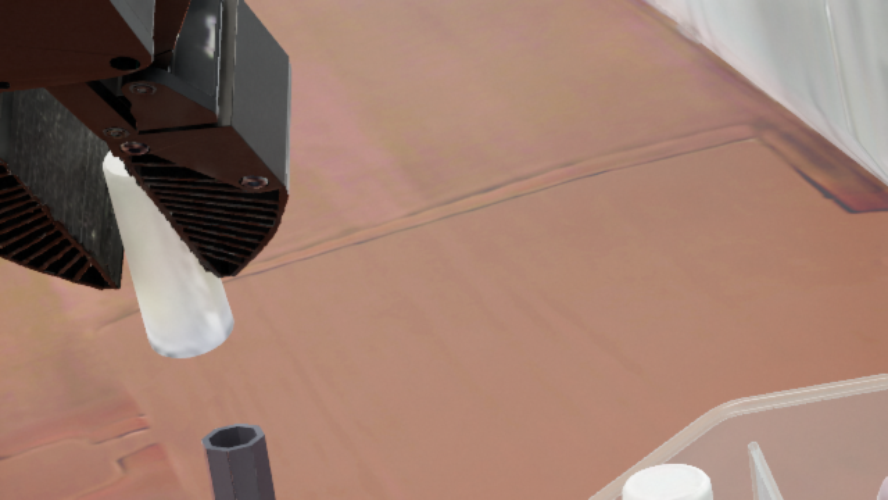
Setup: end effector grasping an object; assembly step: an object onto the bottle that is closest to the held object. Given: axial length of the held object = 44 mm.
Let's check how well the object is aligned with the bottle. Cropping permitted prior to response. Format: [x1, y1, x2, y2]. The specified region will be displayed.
[20, 110, 410, 500]
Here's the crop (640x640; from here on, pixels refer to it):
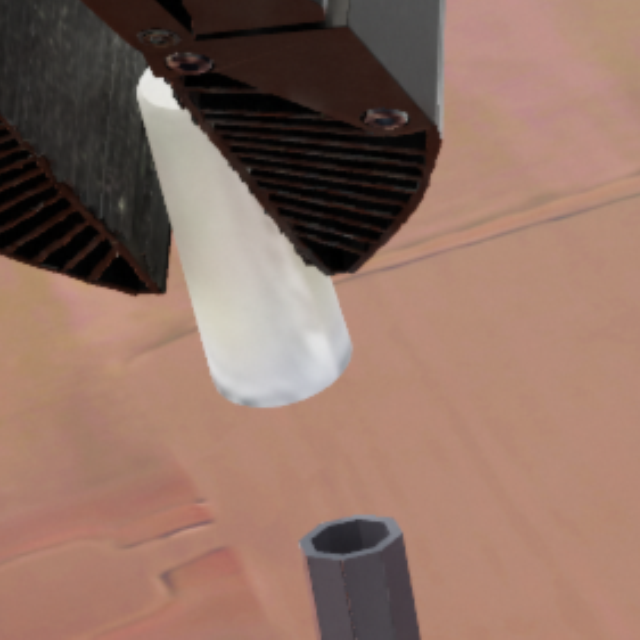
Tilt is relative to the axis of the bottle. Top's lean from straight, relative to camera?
14° toward the camera.
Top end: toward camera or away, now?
toward
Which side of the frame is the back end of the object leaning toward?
Left
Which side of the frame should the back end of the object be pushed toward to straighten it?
Right
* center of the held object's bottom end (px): (282, 362)
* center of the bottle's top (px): (350, 536)
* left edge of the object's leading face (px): (212, 379)
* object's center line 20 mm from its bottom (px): (243, 232)
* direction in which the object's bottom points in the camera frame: [0.19, 0.79, 0.58]
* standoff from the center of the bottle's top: 24.9 mm
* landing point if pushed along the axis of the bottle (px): (315, 546)
